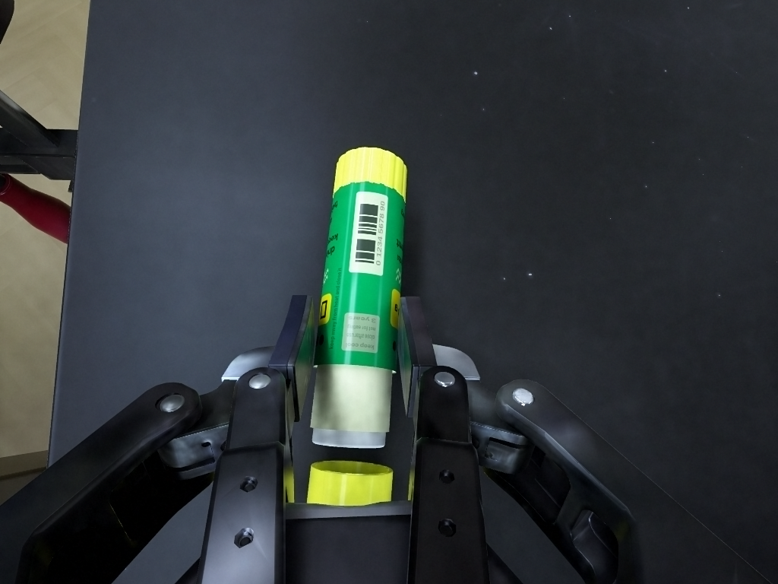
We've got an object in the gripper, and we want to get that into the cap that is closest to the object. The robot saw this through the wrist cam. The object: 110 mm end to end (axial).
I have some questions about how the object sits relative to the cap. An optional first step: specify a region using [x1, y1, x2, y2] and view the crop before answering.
[130, 120, 580, 570]
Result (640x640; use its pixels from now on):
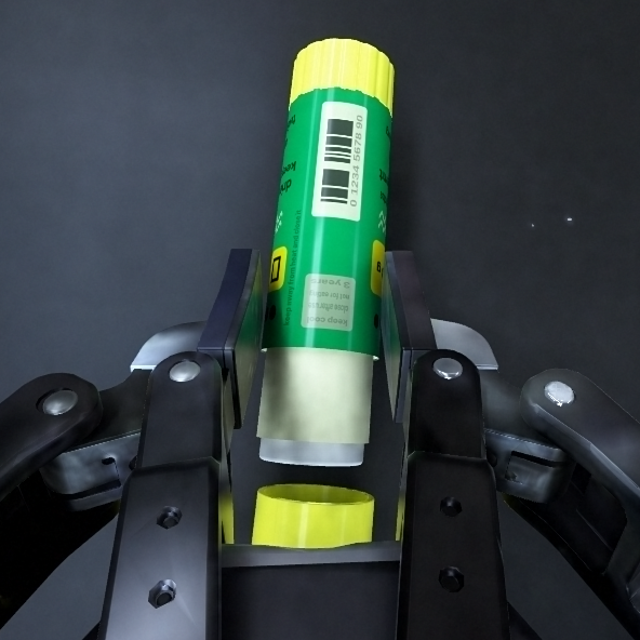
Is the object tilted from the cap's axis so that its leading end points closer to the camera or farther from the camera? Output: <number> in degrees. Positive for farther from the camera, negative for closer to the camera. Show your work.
Leading end at [311, 461]
50 mm back along its center line: [328, 261]
If it were straight, that would be at [330, 259]
The difference has a component of 1.4 px farther from the camera
At about 0.92 px/mm, that's 1.4 / 0.92 = 1.5 mm
Its tail end leans asin(1.5 / 50) = 2° that way, so its leading end points closer to the camera
Final answer: -2
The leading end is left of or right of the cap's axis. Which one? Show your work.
Leading end at [311, 461], cap at [316, 493]
Gap along the axis ≈ 9.4 mm
Pushed straight in, it lands at [307, 504]
Its miss has a component of 8.3 px left
Scale that way ≈ 4.02 px/mm
Offset = 8.3 / 4.02 = 2.1 mm
Final answer: left
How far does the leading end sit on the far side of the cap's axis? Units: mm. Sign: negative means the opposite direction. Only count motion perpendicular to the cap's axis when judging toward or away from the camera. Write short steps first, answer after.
Leading end at [311, 461], cap at [316, 493]
Gap along the axis ≈ 9.4 mm
Pushed straight in, it lands at [307, 504]
Its miss has a component of 11.6 px closer to the camera
Scale that way ≈ 0.69 px/mm
Offset = 11.6 / 0.69 = 16.8 mm
Final answer: -16.8
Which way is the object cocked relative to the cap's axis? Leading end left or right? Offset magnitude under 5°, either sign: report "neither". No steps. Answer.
neither
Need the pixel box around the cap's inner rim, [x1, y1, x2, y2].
[263, 484, 367, 503]
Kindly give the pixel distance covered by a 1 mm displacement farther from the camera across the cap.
0.6
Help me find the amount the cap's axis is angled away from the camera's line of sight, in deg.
82
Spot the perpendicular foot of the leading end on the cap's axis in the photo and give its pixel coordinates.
[320, 455]
